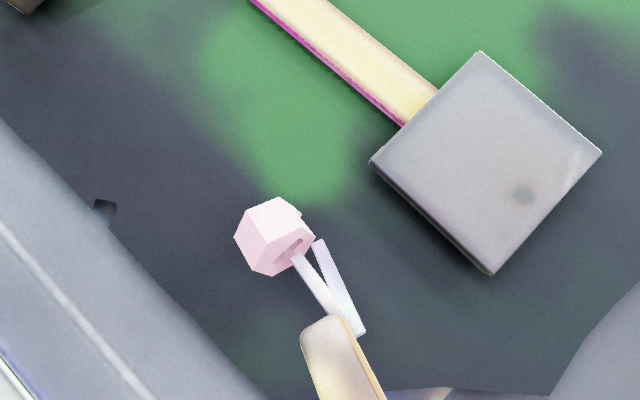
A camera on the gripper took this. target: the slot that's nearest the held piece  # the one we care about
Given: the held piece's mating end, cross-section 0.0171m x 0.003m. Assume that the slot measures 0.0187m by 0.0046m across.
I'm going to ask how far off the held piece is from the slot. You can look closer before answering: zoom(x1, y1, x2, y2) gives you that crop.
zoom(260, 170, 460, 370)
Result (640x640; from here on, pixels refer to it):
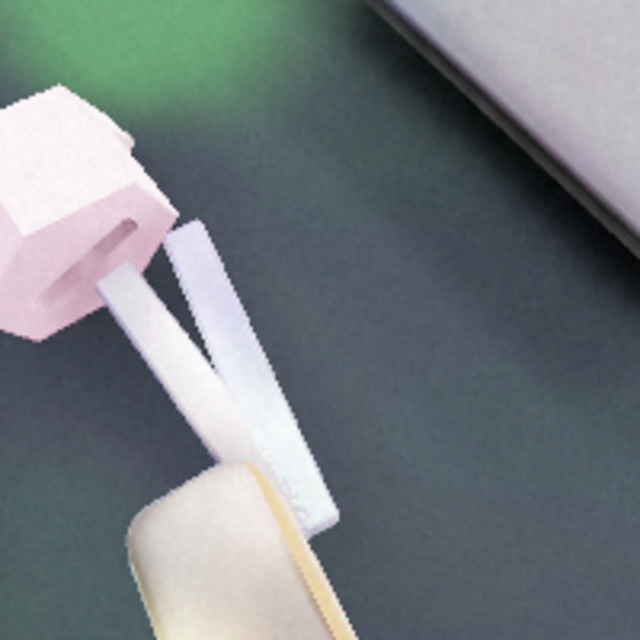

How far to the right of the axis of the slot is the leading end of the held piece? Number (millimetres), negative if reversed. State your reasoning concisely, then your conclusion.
Leading end at [146, 249], slot at [83, 266]
Gap along the axis ≈ 3.3 mm
Pushed straight in, it lands at [134, 232]
Its miss has a component of 60.7 px to the right
Scale that way ≈ 7.27 px/mm
Offset = 60.7 / 7.27 = 8.3 mm
Final answer: 8.3

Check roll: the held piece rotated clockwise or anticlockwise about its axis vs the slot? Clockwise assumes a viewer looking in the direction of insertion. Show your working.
Across its leading end, its midline runs from [93, 279] to [200, 219]
Matched to the slot, that would run from [98, 284] to [195, 214]
So it's rolled about 11° clockwise
Final answer: Clockwise

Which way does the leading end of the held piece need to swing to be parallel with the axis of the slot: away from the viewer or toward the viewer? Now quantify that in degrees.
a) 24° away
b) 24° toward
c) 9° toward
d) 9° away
c

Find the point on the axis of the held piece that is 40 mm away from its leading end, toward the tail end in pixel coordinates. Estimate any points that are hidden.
[283, 526]

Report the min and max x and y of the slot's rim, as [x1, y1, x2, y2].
[24, 216, 140, 314]

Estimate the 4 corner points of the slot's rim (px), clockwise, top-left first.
[24, 308], [127, 216], [140, 225], [41, 314]

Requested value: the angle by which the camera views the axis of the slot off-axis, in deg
62°

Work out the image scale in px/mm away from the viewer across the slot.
3.4

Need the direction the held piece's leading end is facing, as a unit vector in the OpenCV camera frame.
[-0.40, -0.61, 0.68]

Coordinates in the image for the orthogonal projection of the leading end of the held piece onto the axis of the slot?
[95, 283]

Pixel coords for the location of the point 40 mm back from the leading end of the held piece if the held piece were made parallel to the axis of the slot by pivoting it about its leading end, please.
[336, 504]

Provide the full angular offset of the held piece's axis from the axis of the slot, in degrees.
13°

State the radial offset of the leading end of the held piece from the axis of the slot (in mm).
8.4 mm
